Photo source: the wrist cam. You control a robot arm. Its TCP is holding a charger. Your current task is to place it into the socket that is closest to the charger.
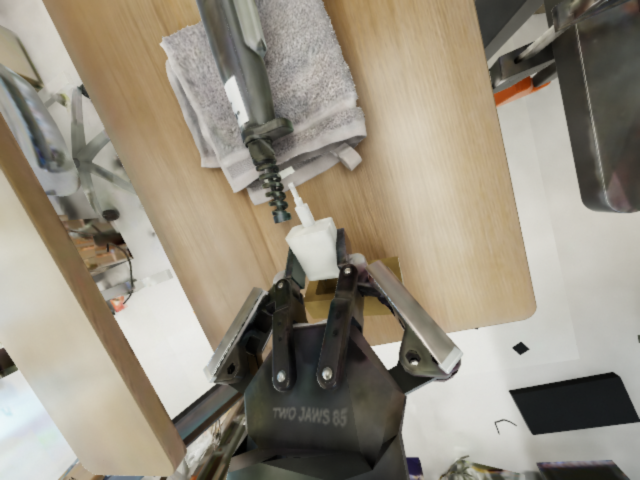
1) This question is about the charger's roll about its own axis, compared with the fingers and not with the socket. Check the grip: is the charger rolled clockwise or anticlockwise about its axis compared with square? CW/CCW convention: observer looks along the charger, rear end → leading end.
Clockwise
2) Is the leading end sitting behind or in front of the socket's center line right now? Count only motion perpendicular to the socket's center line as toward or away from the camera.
In front
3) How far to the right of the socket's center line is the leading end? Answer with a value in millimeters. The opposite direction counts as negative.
0
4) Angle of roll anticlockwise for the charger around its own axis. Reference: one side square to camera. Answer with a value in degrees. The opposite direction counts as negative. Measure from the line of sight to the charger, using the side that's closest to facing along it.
-29
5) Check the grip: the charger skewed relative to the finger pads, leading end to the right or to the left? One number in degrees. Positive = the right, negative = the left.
1
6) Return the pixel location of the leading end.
(333, 278)
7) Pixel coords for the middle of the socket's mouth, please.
(335, 283)
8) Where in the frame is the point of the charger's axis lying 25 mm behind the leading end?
(322, 257)
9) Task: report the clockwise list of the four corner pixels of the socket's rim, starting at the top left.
(319, 278), (356, 272), (355, 290), (314, 295)
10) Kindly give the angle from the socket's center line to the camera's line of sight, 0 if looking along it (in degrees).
47
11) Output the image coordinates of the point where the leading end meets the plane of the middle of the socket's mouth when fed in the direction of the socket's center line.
(336, 285)
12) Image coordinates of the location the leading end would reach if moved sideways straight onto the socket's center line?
(332, 276)
